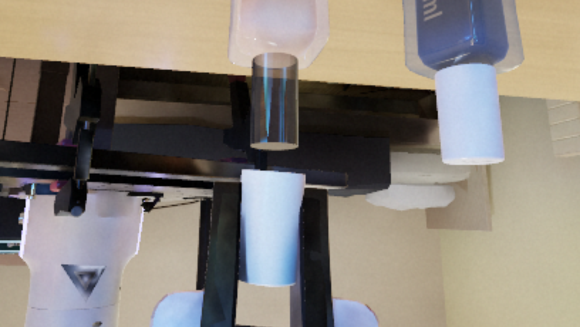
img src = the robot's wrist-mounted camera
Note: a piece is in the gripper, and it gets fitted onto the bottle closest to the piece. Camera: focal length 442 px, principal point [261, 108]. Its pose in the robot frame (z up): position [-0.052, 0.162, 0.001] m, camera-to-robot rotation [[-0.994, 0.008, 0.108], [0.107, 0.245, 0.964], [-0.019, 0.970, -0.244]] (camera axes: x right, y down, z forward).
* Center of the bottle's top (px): [274, 146]
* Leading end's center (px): [273, 172]
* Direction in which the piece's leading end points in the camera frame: [0.08, -0.98, 0.17]
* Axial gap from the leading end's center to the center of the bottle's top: 0.7 cm
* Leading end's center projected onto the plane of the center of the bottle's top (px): [274, 146]
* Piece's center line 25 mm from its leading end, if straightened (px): [272, 270]
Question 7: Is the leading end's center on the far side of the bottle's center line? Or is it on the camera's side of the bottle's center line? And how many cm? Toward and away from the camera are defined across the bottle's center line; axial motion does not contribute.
Can't tell exactly from this view: somewhere between 1.0 cm to the camera's side and 0.1 cm to the far side. I'd look again from closer, or from another side.
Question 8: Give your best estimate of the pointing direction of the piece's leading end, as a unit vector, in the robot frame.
[-0.07, -0.07, -1.00]
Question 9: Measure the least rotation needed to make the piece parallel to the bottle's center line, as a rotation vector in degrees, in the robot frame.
[4, -4, 0]
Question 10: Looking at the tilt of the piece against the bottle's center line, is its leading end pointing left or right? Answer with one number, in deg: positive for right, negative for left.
3
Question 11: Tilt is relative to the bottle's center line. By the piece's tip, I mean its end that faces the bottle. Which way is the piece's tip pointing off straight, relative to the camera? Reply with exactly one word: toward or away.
toward
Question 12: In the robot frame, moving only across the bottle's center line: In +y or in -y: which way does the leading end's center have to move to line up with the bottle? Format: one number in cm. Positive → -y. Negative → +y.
0.0
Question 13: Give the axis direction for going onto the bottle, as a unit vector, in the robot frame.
[0.00, 0.00, -1.00]
